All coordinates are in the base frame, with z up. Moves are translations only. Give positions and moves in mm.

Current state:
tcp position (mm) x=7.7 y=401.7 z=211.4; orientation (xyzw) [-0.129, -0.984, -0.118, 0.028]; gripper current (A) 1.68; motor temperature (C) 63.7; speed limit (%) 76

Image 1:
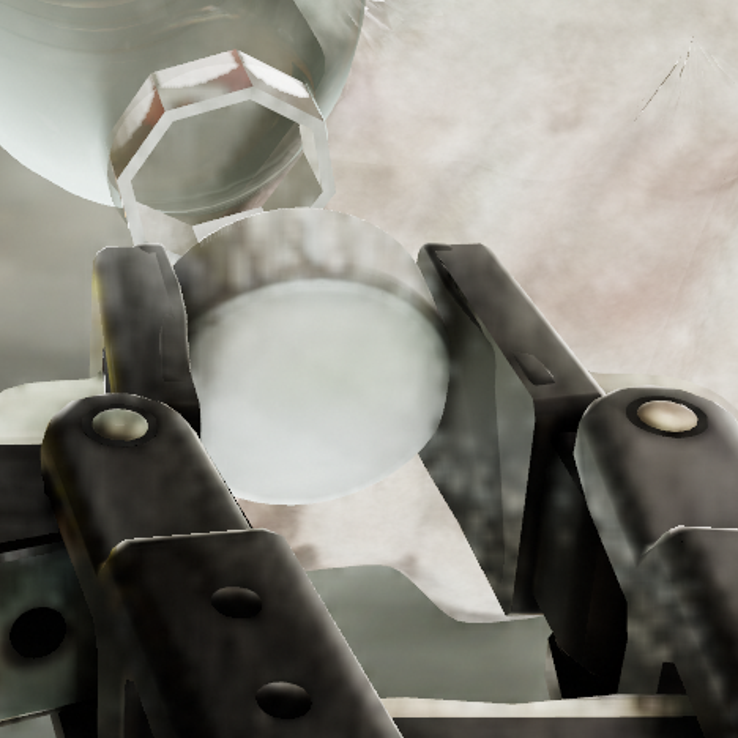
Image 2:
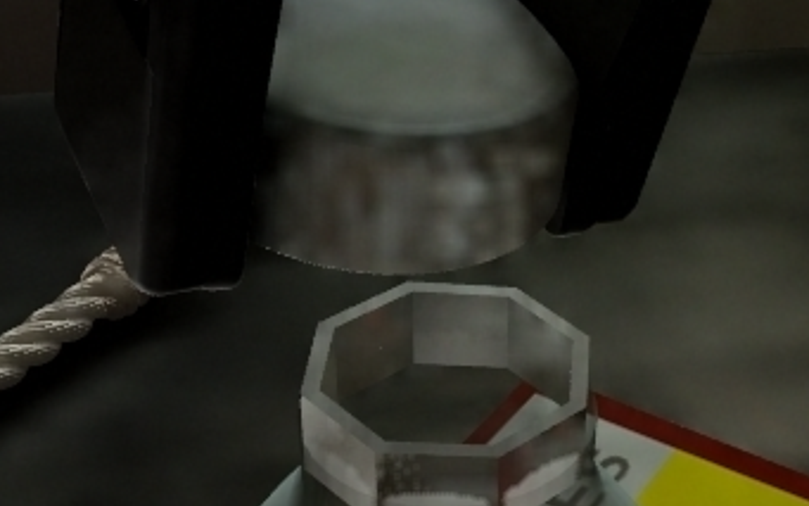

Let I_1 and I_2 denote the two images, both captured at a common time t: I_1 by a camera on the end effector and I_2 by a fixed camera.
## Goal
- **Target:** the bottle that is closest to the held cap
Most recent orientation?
[-0.129, -0.984, -0.118, 0.028]
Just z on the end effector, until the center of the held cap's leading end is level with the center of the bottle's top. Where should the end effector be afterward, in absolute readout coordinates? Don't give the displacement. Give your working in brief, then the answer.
Now at x=7.7 y=401.7 z=211.4
Move by x=0.0 y=0.0 z=-16.2
x: 7.7 + 0.0 = 7.7
y: 401.7 + 0.0 = 401.7
z: 211.4 - 16.2 = 195.2
=> x=7.7 y=401.7 z=195.2
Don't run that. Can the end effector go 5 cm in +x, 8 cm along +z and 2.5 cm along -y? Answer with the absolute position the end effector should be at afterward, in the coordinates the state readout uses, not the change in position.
x=57.7 y=376.7 z=291.4
